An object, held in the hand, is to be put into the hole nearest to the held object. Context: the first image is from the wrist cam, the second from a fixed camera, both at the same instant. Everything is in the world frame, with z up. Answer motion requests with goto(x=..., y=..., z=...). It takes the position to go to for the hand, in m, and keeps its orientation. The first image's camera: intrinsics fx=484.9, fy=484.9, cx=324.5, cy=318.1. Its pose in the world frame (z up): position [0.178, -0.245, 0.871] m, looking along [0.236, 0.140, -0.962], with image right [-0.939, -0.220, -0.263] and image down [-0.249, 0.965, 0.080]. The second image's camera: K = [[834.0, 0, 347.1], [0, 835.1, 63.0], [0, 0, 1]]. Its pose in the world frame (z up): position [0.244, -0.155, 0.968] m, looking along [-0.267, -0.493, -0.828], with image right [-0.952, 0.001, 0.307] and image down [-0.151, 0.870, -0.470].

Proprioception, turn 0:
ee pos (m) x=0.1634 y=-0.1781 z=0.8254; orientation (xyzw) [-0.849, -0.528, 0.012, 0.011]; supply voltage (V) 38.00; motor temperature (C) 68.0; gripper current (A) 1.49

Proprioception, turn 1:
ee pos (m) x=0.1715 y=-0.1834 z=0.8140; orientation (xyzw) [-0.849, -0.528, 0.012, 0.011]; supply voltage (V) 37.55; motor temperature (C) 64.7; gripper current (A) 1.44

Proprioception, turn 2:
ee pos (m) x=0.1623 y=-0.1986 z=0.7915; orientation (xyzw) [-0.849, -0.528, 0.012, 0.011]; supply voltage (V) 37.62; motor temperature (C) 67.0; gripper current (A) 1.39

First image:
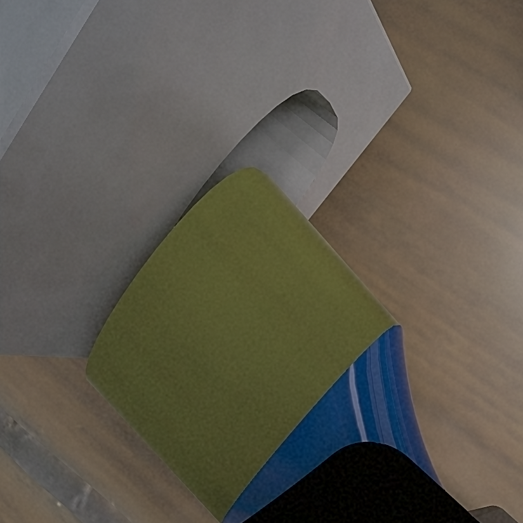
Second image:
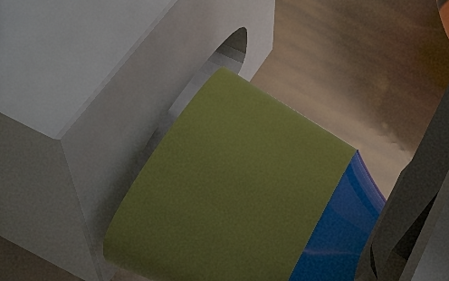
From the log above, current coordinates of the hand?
x=0.1623 y=-0.1986 z=0.7915
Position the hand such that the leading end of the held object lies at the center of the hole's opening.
goto(x=0.1570, y=-0.2154, z=0.7832)
